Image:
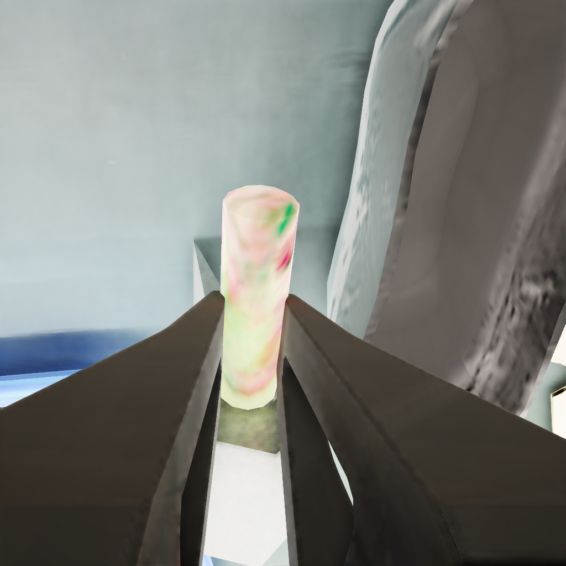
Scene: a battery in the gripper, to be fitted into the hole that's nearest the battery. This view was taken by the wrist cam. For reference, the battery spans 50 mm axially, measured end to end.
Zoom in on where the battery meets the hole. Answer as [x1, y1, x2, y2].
[120, 230, 380, 490]
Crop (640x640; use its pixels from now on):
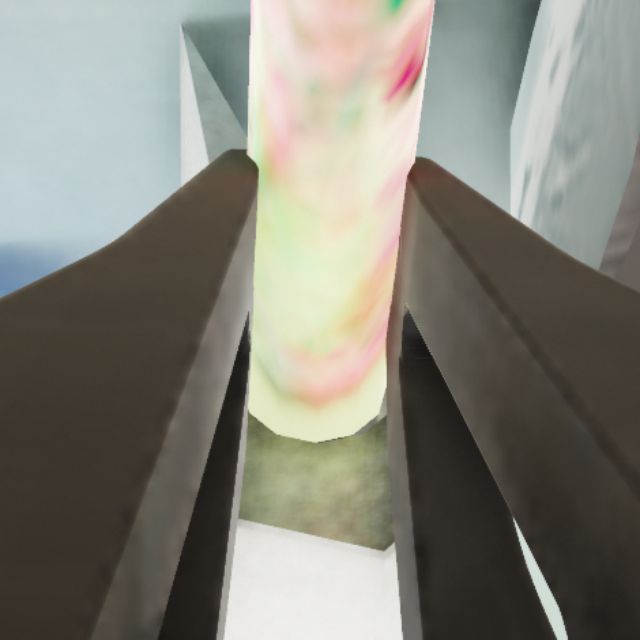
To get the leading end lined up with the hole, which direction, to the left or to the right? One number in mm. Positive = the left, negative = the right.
0
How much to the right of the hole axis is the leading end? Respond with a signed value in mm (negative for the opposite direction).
0
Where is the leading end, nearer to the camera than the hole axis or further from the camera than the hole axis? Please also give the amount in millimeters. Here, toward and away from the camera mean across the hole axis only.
3 mm nearer
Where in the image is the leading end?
[313, 392]
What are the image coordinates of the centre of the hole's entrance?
[317, 377]
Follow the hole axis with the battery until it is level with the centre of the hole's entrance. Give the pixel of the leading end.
[312, 400]
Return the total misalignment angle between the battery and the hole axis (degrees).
0.3
